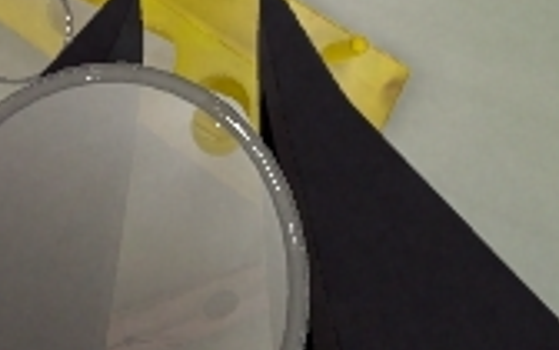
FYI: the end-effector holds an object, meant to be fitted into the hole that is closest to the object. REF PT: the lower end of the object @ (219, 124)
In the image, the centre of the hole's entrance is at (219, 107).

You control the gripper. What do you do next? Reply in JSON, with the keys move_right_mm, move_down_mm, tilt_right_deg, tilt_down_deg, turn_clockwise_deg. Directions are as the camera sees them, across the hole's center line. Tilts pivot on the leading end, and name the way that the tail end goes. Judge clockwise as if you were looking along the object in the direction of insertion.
{"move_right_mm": -0.2, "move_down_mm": -5.4, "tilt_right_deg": 0, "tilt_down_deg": 1, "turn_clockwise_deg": 0}

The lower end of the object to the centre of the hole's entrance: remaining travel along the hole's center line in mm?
Hard to tell when looking along the axis: roughly 0 to 25 mm. A look from the side would settle it.
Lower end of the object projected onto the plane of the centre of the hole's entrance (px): (220, 124)
